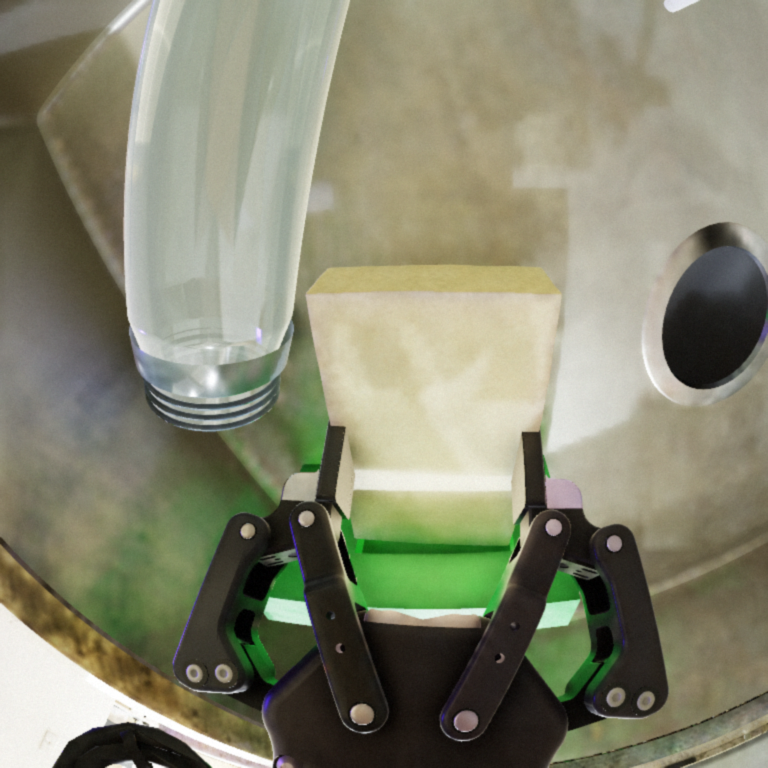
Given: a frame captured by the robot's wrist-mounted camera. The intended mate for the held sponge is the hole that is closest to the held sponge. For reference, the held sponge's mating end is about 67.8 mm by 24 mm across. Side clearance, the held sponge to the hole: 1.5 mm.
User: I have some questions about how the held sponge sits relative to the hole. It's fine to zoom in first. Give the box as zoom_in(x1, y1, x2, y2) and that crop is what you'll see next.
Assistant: zoom_in(180, 160, 640, 620)
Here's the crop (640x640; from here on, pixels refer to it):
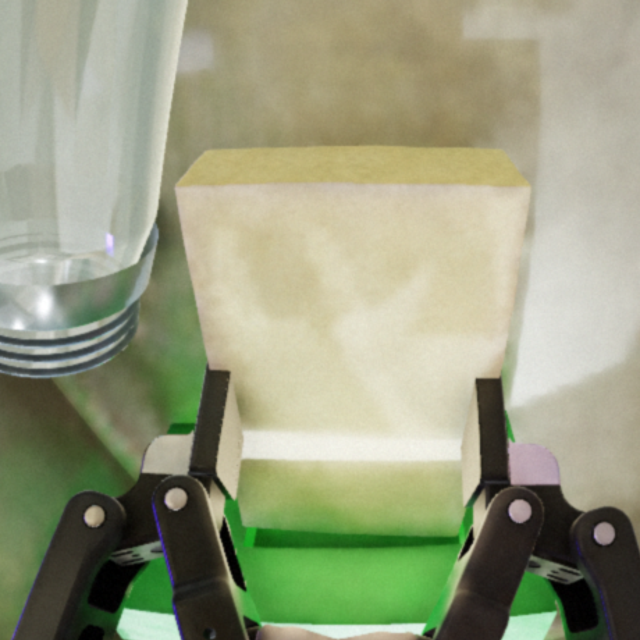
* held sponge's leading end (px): [351, 505]
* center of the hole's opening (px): [354, 515]
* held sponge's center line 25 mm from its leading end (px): [353, 454]
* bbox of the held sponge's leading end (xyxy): [242, 472, 458, 537]
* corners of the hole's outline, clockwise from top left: [255, 486], [457, 481], [465, 543], [242, 546]
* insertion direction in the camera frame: [0.13, 0.87, 0.48]
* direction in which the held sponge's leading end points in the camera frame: [0.07, 0.83, 0.55]
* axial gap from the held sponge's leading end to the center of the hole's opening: 6 mm
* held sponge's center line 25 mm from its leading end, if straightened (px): [347, 450]
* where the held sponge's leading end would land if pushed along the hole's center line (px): [352, 516]
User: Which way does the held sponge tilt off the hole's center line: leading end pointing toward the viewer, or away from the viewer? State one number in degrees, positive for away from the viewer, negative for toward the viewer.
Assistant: 3.9
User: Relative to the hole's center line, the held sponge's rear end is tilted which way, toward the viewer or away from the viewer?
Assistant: toward
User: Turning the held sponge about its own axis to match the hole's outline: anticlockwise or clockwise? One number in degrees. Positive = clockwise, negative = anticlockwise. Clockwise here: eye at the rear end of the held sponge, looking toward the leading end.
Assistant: -1.0
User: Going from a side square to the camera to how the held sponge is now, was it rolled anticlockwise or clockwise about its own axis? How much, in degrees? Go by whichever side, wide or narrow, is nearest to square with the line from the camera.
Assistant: 1.3° clockwise
